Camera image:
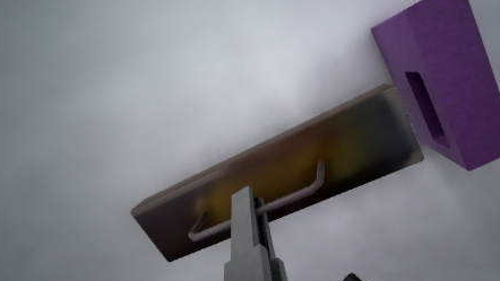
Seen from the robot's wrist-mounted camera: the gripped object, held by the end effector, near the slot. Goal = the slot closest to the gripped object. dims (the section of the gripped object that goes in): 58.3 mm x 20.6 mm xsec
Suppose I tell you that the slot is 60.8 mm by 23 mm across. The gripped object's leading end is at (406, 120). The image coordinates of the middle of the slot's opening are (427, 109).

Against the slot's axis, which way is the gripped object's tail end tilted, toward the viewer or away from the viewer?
away

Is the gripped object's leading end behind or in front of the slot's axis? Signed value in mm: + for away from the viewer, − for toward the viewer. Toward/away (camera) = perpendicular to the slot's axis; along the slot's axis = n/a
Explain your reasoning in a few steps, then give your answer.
Leading end at (406, 120), slot at (427, 109)
Gap along the axis ≈ 18.1 mm
Pushed straight in, it lands at (430, 108)
Its miss has a component of 3.9 px toward the viewer
Scale that way ≈ 0.56 px/mm
Offset = 3.9 / 0.56 = 7.0 mm
=> -7.0

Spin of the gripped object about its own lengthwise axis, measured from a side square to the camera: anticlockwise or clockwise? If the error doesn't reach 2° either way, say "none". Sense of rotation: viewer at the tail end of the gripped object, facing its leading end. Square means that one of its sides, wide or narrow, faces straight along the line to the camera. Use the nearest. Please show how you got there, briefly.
Across its leading end, its midline runs from (390, 83) to (420, 154)
Square to the camera, that would run from (387, 84) to (425, 157)
So it's rolled about 21° clockwise
=> clockwise

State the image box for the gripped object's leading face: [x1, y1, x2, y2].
[386, 82, 426, 159]

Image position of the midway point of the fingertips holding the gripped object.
(248, 198)

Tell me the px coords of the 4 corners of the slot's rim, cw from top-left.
(404, 71), (419, 72), (451, 150), (433, 140)

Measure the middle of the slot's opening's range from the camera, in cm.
19.7 cm

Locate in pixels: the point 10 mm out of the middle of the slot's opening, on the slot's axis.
(414, 116)

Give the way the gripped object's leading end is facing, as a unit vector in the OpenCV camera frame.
[0.88, -0.43, -0.20]
